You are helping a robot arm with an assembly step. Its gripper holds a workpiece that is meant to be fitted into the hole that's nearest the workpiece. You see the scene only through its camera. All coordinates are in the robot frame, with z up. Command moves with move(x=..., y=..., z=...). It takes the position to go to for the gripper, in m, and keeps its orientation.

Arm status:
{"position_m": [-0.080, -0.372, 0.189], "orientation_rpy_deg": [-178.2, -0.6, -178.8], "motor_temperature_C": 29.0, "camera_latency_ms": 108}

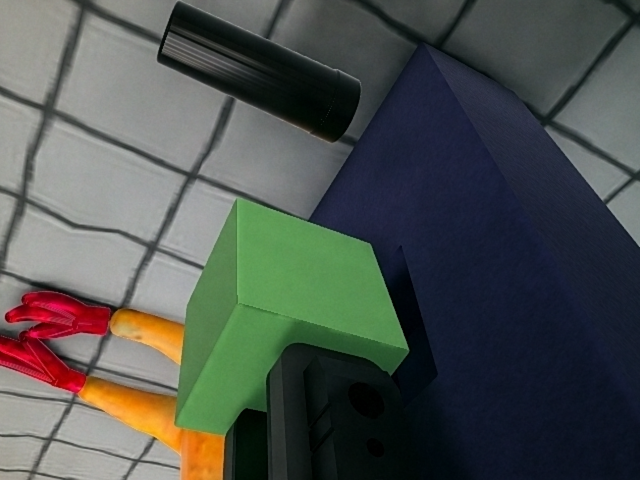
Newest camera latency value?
108 ms
